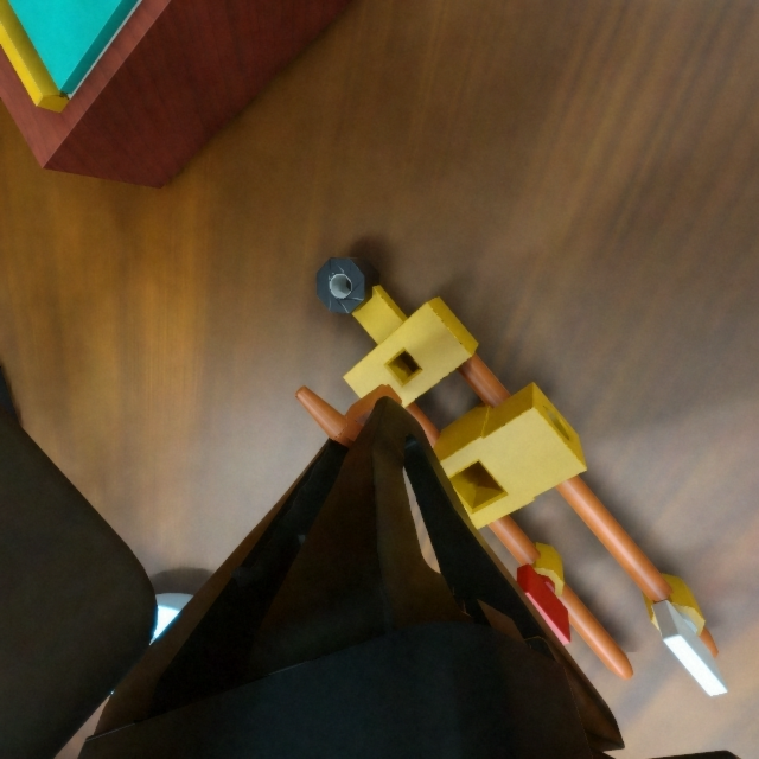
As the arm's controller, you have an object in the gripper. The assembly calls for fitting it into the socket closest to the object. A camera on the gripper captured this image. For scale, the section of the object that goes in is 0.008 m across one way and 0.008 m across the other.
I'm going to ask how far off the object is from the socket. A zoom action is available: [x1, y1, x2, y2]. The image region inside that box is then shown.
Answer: [320, 310, 450, 440]
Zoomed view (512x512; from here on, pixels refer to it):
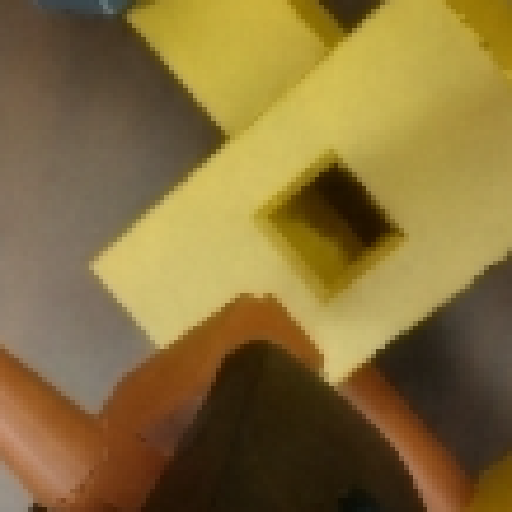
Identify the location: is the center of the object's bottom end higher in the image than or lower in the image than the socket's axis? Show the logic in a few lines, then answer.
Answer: Leading end at (270, 334), socket at (327, 227)
Gap along the axis ≈ 6.4 mm
Pushed straight in, it lands at (292, 312)
Its miss has a component of 88.5 px down in the image
Scale that way ≈ 10.22 px/mm
Offset = 88.5 / 10.22 = 8.7 mm
Answer: Lower
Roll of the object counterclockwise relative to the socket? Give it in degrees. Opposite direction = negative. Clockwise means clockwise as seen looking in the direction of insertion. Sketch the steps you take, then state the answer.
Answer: Across its leading end, its midline runs from (246, 306) to (294, 362)
Matched to the socket, that would run from (244, 308) to (296, 361)
So it's rolled about 4° clockwise
Answer: -4
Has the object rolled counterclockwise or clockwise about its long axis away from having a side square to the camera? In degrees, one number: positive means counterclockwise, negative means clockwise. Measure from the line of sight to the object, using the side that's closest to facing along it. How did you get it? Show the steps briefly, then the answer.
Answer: Across its leading end, its midline runs from (246, 306) to (294, 362)
Square to the camera, that would run from (236, 318) to (305, 350)
So it's rolled about 28° clockwise
Answer: -28
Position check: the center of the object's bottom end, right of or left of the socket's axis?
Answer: Left
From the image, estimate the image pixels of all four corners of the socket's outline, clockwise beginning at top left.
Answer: (256, 218), (331, 155), (400, 237), (323, 297)
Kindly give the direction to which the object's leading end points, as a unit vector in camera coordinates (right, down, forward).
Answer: [0.21, -0.38, 0.90]
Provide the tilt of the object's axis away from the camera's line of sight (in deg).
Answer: 27°
